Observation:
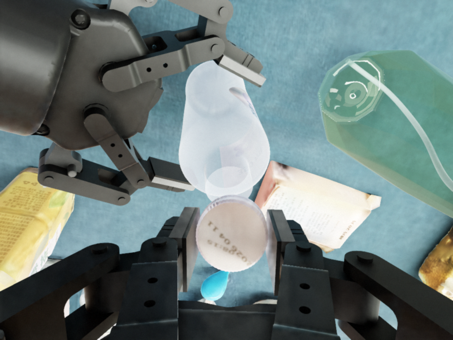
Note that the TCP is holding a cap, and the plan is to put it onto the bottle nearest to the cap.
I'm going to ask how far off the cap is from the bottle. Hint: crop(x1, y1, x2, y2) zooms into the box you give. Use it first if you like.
crop(170, 130, 320, 280)
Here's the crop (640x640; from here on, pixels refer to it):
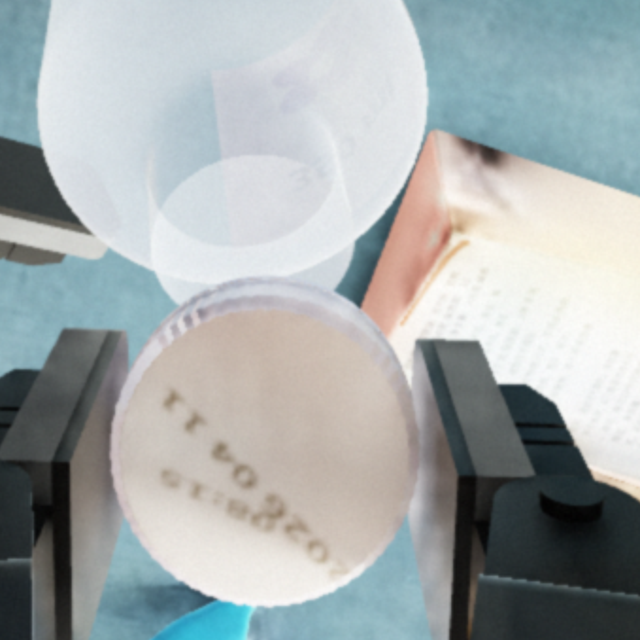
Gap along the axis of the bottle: 19 mm
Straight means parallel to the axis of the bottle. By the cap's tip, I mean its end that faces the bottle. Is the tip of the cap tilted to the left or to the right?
The tip is tilted to the right.
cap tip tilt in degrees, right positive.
1.9
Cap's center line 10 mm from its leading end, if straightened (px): [277, 479]
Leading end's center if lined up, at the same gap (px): [269, 335]
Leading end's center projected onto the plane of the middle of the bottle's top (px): [252, 323]
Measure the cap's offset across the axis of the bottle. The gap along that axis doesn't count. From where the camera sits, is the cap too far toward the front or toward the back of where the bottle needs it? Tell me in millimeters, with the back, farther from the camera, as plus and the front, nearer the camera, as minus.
+12 mm
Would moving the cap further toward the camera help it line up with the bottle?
Yes
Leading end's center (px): [267, 419]
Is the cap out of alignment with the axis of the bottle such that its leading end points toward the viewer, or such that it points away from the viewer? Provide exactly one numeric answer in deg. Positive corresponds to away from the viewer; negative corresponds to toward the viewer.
30.8
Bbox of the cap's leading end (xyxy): [125, 276, 411, 563]
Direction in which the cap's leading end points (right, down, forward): [0.03, 0.01, 1.00]
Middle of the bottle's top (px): [253, 244]
